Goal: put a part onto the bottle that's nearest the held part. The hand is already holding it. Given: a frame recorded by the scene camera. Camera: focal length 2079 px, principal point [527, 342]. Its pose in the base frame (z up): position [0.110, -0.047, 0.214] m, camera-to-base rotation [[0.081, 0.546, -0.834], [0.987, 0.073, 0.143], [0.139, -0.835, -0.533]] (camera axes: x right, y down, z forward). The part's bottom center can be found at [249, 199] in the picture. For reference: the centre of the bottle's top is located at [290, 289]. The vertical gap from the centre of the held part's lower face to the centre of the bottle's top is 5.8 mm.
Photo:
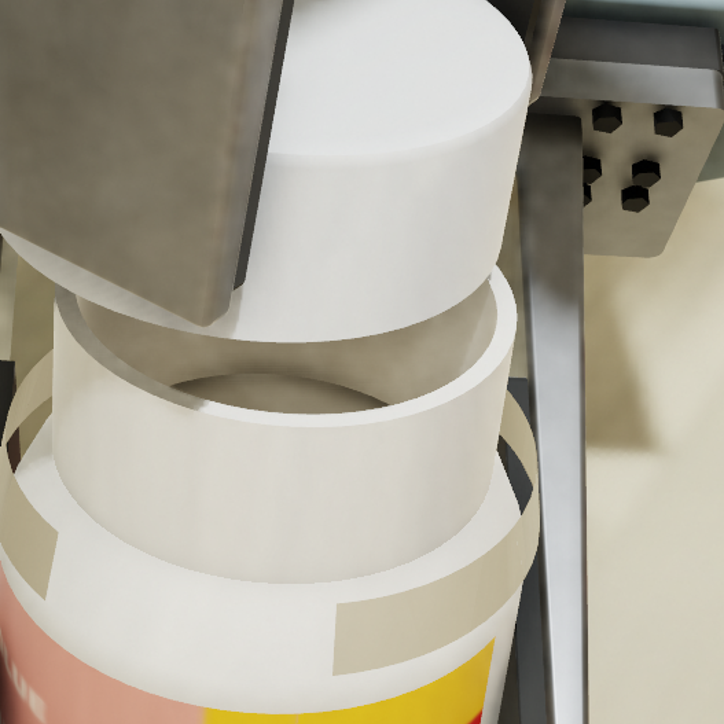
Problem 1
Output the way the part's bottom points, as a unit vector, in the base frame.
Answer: [-0.01, -0.03, -1.00]
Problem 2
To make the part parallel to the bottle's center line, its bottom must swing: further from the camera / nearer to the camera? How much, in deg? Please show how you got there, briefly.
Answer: If it were straight, the part would be seen about 61° from end-on
It's seen about 60° from end-on
Its tail end leans 61 - 60 = 1° nearer to the camera, so its bottom points further from the camera
So: Nearer, 1°
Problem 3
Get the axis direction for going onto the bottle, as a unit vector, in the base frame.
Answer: [0.00, 0.00, -1.00]
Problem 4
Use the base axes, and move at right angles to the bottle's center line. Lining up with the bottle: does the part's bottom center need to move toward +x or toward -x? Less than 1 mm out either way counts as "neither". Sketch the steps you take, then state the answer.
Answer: Move to the right ≈ 4.9 mm, along [0.02, 1.00, 0.00]
Move further from the camera ≈ -7.5 mm, along [-1.00, 0.02, 0.00]
x: 4.9 × 0.02 + -7.5 × -1.0 = 7.6 mm
So: +x
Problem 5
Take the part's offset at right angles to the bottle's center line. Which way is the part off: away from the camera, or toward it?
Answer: away
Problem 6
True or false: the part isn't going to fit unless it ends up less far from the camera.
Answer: True
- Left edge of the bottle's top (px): [54, 269]
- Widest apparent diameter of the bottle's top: 464 px
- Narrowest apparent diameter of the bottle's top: 241 px
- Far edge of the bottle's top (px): [297, 178]
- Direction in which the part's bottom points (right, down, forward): [-0.17, 0.83, 0.53]
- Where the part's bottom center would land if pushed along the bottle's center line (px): [245, 247]
